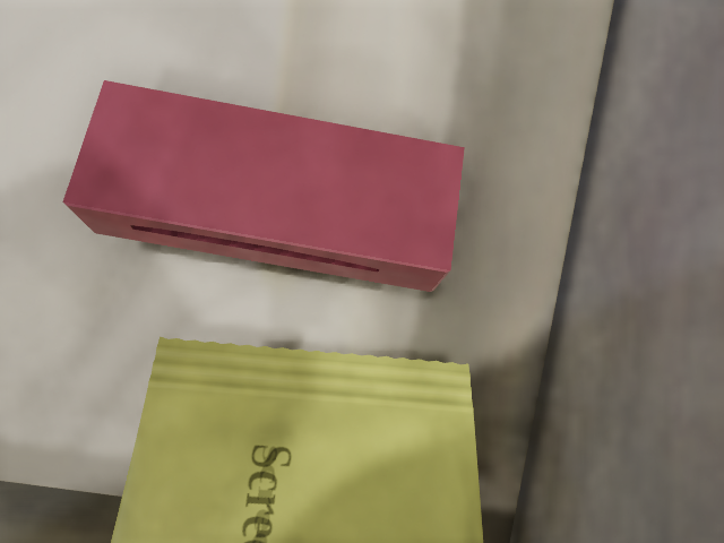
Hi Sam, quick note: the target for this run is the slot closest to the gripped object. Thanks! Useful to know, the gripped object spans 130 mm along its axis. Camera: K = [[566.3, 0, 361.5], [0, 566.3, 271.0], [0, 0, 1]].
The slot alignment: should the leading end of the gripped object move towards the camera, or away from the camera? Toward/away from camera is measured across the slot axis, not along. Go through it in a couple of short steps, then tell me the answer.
Leading end at (317, 349), slot at (256, 247)
Gap along the axis ≈ 26.5 mm
Pushed straight in, it lands at (340, 219)
Its miss has a component of 44.6 px towards the camera
Scale that way ≈ 1.5 px/mm
Offset = 44.6 / 1.5 = 29.7 mm
Answer: away
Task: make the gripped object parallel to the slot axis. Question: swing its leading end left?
no
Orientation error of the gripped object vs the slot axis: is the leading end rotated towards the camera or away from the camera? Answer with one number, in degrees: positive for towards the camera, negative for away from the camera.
-12
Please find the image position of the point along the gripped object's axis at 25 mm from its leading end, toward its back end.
(303, 492)
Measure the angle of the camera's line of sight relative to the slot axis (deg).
73 degrees
